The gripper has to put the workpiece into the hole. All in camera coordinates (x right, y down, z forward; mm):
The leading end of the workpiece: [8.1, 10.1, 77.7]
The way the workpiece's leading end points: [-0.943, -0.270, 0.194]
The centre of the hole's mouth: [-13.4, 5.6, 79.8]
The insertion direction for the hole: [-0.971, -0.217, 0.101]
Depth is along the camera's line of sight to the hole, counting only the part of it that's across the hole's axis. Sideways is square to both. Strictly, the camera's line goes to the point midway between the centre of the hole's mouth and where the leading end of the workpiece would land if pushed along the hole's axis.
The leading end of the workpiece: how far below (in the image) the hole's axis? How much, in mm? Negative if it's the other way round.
0
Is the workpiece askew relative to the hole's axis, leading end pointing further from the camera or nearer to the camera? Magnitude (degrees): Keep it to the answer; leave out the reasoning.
further, 5.0°
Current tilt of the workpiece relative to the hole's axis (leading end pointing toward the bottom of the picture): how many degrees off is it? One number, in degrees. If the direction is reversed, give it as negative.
-3.9
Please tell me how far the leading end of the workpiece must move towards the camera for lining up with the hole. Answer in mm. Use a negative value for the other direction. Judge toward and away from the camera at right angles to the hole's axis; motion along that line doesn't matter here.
0
